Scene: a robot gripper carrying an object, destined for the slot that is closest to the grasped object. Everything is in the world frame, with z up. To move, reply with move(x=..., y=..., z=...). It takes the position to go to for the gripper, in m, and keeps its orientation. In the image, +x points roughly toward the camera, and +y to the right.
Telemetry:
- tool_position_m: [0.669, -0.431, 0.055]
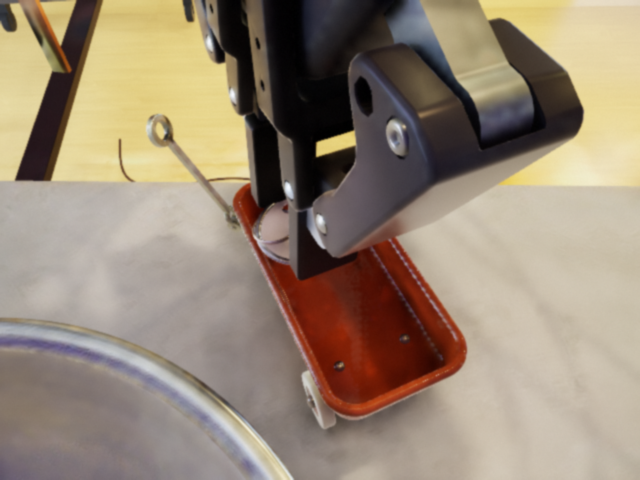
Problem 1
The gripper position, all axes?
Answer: [0.669, -0.431, 0.055]
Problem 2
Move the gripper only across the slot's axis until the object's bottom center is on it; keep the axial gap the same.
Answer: move(x=0.677, y=-0.418, z=0.055)
